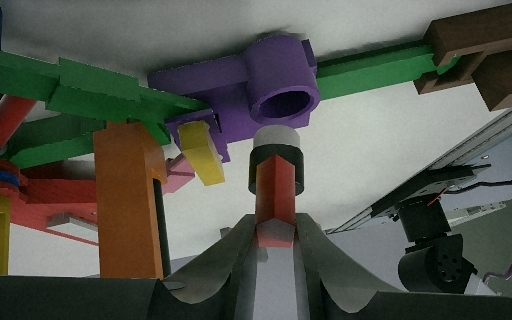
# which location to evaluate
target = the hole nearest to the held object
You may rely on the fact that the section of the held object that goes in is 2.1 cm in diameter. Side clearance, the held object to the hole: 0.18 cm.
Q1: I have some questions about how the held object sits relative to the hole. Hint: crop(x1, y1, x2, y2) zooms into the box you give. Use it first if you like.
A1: crop(140, 30, 370, 260)
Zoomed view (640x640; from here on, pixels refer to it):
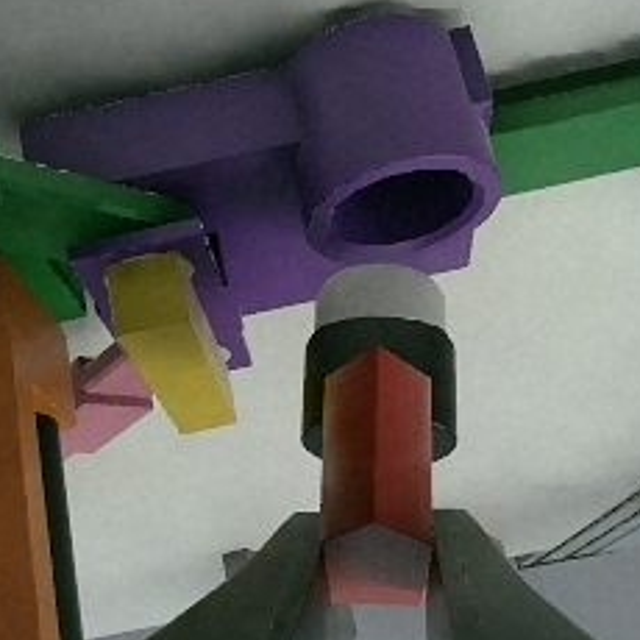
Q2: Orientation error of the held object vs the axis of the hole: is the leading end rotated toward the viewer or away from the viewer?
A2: Away
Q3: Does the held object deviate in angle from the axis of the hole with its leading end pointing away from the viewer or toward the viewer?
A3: Away
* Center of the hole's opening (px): [404, 216]
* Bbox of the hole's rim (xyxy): [327, 171, 481, 255]
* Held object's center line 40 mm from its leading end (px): [377, 531]
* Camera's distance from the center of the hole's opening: 17.2 cm
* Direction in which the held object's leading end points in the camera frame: [0.04, -0.91, 0.42]
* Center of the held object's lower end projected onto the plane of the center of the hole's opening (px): [363, 224]
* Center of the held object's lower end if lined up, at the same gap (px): [422, 282]
